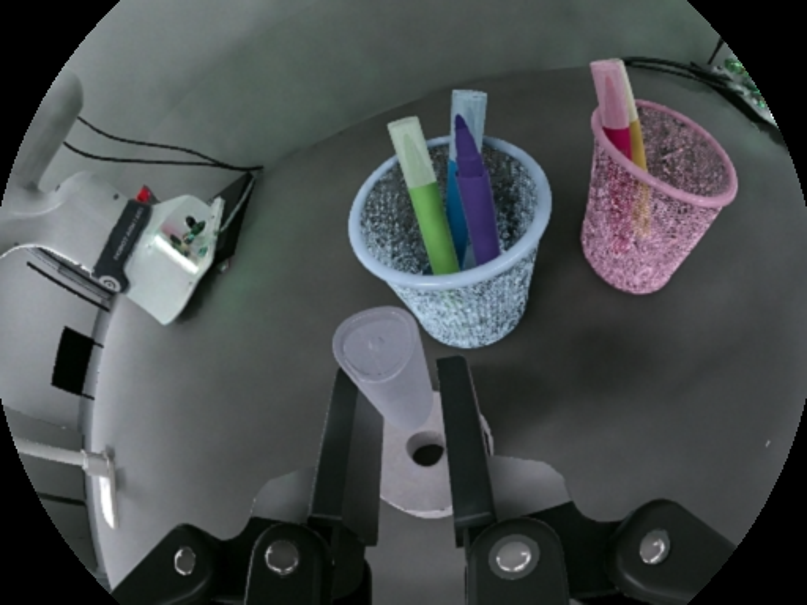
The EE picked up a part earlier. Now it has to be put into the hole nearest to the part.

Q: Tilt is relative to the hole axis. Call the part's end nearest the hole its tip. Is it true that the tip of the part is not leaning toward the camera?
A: Yes
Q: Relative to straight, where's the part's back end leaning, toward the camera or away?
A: It's leaning toward the camera.
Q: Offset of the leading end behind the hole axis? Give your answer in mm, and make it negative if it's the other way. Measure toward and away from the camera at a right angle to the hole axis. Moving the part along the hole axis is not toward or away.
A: -4.8
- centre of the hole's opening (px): (425, 447)
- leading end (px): (406, 403)
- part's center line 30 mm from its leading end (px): (380, 351)
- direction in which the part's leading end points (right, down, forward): [0.17, 0.62, 0.77]
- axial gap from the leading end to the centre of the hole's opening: 55.8 mm
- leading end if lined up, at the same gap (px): (404, 388)
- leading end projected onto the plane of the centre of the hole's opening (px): (427, 457)
